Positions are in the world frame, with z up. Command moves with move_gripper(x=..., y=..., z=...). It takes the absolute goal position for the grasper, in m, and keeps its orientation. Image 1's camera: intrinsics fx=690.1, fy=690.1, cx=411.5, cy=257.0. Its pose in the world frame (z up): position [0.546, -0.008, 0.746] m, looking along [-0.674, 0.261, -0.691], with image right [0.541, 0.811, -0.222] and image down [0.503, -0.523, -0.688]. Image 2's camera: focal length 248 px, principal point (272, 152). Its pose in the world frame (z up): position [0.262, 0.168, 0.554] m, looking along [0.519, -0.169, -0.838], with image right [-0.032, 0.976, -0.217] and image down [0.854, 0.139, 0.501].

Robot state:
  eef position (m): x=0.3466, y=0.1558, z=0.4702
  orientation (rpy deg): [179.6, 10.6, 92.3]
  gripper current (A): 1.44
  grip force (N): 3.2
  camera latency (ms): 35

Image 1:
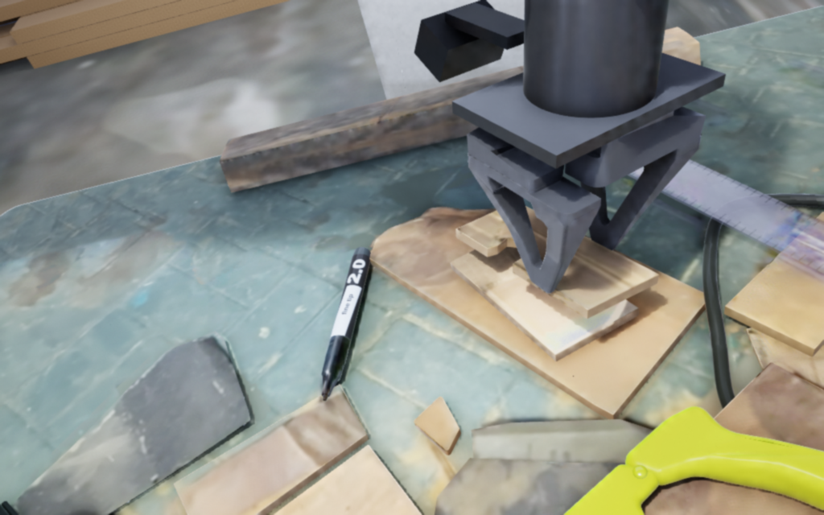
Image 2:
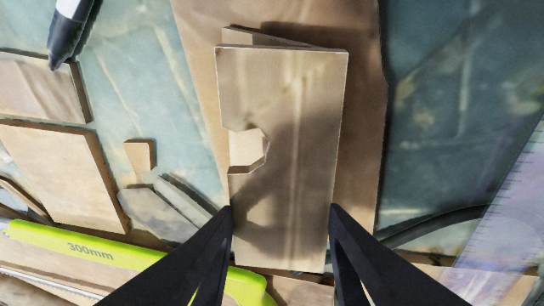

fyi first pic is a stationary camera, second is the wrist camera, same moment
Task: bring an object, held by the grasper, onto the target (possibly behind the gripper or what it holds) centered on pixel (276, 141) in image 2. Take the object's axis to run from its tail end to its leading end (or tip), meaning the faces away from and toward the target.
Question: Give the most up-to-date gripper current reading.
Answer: 1.44 A
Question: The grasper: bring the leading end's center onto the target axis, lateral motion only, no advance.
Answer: move_gripper(x=0.3409, y=0.1497, z=0.4702)
